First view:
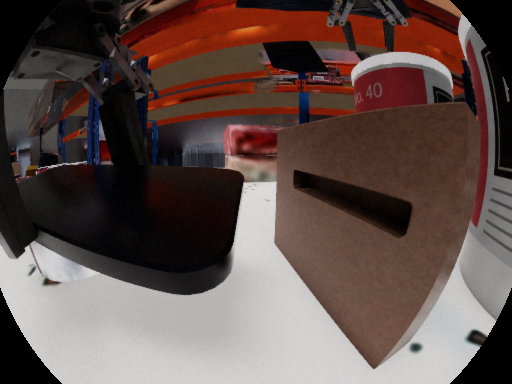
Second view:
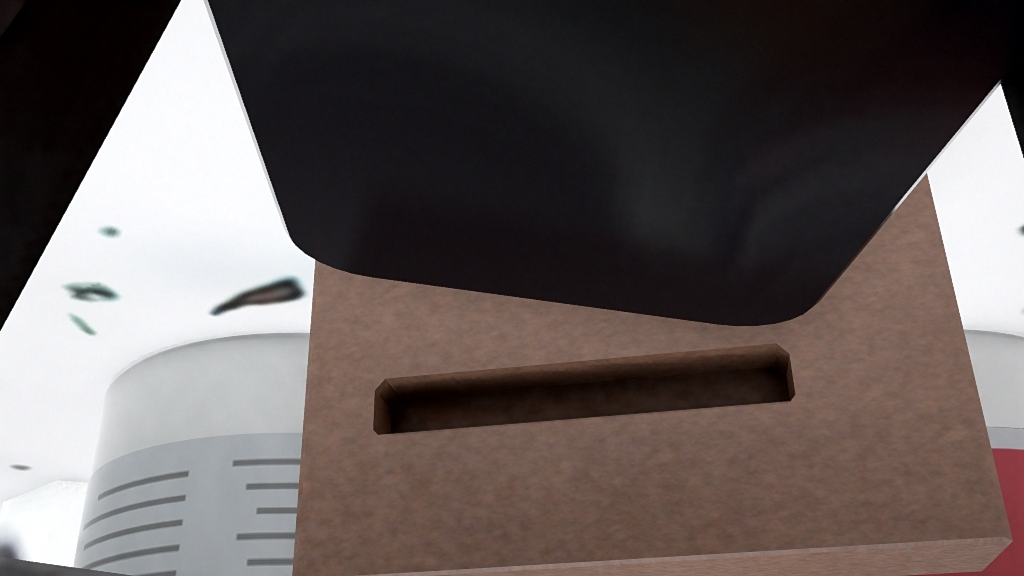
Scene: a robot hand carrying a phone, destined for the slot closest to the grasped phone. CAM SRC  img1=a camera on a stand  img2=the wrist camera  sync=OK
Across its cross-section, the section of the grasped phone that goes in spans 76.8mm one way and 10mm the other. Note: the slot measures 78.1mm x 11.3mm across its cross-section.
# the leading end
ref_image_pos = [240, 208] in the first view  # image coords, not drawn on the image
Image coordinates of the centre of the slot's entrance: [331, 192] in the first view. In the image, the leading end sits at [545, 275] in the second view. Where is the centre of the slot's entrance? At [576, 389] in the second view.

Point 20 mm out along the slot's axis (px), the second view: [560, 347]
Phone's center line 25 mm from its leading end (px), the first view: [175, 202]
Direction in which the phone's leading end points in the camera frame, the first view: [1.00, 0.07, 0.03]
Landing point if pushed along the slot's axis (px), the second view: [578, 369]
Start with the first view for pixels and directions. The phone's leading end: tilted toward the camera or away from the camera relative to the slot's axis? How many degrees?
Toward, 12°
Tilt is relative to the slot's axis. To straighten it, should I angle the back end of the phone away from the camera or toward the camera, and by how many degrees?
Toward the camera, 12 degrees
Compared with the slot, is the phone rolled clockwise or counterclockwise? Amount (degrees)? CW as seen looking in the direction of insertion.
Clockwise, 9°
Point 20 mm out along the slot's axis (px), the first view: [290, 194]
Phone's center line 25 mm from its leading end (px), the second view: [560, 200]
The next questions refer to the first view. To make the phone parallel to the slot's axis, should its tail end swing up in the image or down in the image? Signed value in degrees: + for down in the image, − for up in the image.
8
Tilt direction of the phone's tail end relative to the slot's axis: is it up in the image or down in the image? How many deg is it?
Up, 8°
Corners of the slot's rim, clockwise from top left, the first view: [293, 169], [413, 203], [404, 241], [292, 187]
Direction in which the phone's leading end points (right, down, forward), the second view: [-0.05, 0.39, 0.92]
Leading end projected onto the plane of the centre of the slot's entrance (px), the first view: [330, 201]
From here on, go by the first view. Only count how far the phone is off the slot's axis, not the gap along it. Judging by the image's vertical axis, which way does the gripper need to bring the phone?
Up
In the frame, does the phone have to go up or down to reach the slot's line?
It has to go up in the frame.
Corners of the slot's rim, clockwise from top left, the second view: [375, 379], [787, 342], [796, 400], [372, 435]
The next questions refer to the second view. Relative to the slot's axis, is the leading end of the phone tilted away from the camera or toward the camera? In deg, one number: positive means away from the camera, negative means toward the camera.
8
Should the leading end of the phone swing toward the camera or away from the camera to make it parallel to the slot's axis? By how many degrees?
Toward, 8°
